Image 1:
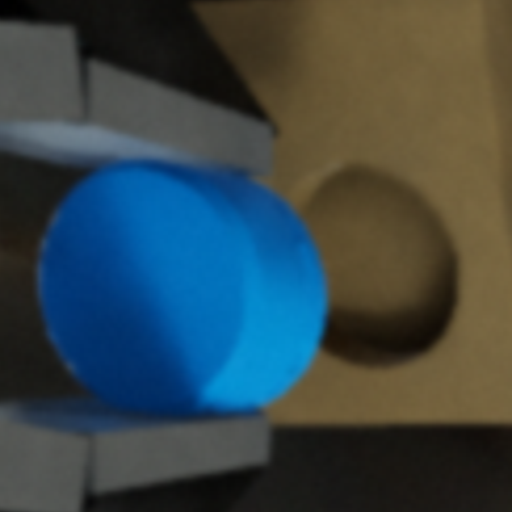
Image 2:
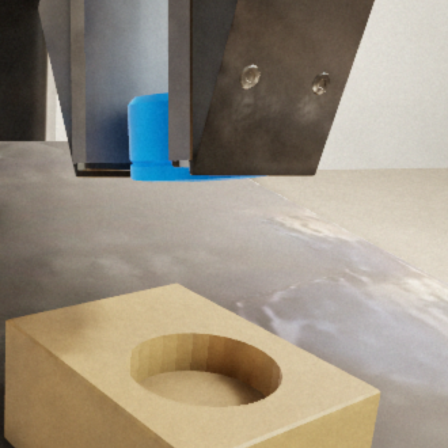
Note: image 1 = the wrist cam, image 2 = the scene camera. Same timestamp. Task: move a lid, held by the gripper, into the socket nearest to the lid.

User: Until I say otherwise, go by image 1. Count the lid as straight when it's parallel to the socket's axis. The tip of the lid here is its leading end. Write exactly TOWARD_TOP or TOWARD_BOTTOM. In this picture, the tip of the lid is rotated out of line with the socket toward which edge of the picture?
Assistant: TOWARD_BOTTOM

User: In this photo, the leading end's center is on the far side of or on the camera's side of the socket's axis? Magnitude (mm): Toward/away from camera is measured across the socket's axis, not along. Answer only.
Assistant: Camera's side, 1.2 mm

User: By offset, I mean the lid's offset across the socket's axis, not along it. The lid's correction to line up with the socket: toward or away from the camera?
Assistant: Away

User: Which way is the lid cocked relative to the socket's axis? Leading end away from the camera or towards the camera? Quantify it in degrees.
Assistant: Away, 4°
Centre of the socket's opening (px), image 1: [363, 269]
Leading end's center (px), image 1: [220, 293]
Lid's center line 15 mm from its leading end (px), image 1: [143, 290]
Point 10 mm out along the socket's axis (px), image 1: [332, 281]
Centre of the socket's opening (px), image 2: [204, 366]
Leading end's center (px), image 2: [210, 177]
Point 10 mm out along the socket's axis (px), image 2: [208, 320]
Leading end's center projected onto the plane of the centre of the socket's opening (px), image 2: [192, 358]
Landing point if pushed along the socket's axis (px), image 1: [360, 244]

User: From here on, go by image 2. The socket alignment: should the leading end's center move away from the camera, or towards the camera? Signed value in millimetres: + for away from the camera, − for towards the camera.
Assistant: -2.9
